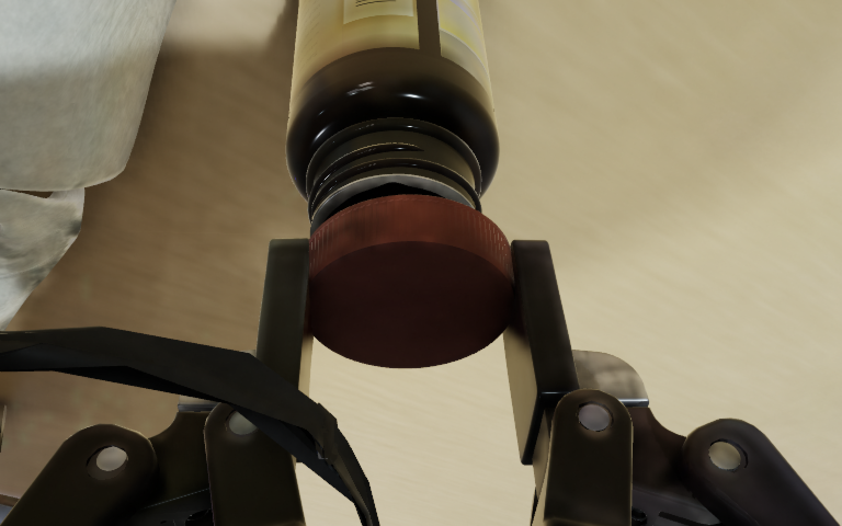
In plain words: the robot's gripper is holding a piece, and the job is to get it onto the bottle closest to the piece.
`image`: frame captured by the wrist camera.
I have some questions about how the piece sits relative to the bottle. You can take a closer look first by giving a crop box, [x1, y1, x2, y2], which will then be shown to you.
[270, 80, 630, 440]
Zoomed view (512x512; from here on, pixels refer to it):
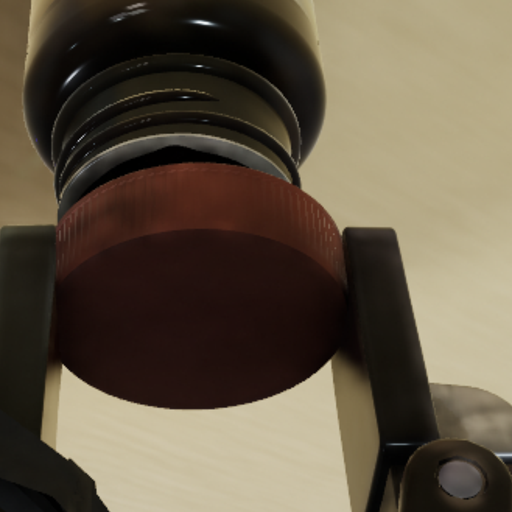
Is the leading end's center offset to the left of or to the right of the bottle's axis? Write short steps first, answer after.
Leading end at (195, 266), bottle at (178, 223)
Gap along the axis ≈ 9.2 mm
Pushed straight on, it lands at (193, 216)
Its miss has a component of 15.1 px to the right
Scale that way ≈ 6.97 px/mm
Offset = 15.1 / 6.97 = 2.2 mm
=> Right
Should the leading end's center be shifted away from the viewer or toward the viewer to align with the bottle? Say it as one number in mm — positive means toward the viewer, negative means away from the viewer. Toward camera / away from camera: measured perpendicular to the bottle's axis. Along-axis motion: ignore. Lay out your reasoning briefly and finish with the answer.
Leading end at (195, 266), bottle at (178, 223)
Gap along the axis ≈ 9.2 mm
Pushed straight on, it lands at (193, 216)
Its miss has a component of 7.1 px toward the viewer
Scale that way ≈ 4.62 px/mm
Offset = 7.1 / 4.62 = 1.5 mm
=> -1.5
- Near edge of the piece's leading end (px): (192, 161)
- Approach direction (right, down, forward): [-0.04, -0.77, 0.64]
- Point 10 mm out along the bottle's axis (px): (180, 278)
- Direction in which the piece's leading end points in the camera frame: [-0.03, -0.77, 0.64]
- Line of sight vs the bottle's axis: 49°
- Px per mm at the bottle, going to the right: 6.9
